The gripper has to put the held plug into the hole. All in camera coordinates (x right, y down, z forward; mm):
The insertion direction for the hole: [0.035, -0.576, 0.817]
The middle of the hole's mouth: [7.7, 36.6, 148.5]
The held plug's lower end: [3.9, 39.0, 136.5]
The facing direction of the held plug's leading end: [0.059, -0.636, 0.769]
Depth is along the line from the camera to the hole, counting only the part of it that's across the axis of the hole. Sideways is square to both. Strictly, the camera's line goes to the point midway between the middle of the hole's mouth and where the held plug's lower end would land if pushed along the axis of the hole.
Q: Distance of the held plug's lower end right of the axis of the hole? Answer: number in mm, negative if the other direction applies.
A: -3
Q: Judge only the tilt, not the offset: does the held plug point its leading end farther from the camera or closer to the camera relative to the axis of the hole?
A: Closer
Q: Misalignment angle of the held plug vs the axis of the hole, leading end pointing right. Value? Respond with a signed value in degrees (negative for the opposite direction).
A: 2
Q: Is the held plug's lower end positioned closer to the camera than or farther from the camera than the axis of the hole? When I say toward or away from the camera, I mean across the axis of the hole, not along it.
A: Closer
